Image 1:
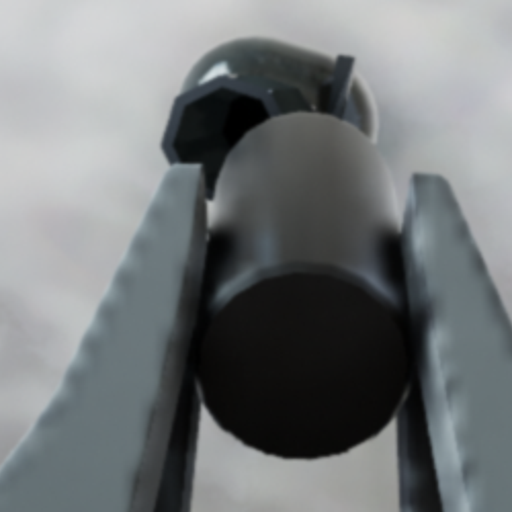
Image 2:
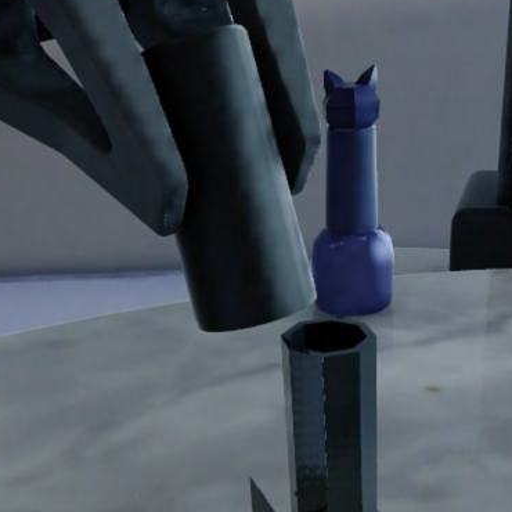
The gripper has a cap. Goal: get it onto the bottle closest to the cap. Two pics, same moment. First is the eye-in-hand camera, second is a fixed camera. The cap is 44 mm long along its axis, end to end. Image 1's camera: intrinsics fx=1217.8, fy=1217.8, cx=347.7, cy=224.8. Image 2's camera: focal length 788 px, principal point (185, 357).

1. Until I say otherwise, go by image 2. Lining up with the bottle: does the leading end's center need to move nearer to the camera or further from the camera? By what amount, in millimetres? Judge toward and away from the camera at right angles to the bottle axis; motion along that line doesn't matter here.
Nearer, 0.1 mm
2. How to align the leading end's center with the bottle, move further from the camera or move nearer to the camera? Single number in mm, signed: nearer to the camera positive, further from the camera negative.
0.1
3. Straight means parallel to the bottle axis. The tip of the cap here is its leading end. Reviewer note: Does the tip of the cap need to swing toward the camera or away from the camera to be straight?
The tip needs to swing 10° away from the camera.
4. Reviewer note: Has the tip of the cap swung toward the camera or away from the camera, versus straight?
The tip has swung 10° toward the camera.
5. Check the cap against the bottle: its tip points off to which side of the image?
Right
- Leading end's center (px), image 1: (305, 196)
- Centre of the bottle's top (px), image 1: (226, 141)
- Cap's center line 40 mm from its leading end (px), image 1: (303, 347)
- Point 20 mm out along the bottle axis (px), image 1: (197, 149)
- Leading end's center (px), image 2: (256, 311)
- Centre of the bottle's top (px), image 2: (327, 335)
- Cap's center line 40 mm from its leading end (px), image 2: (193, 68)
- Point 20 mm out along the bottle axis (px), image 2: (324, 221)
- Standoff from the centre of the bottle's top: 5.1 mm
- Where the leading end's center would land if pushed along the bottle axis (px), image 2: (258, 338)
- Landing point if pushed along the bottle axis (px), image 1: (308, 193)
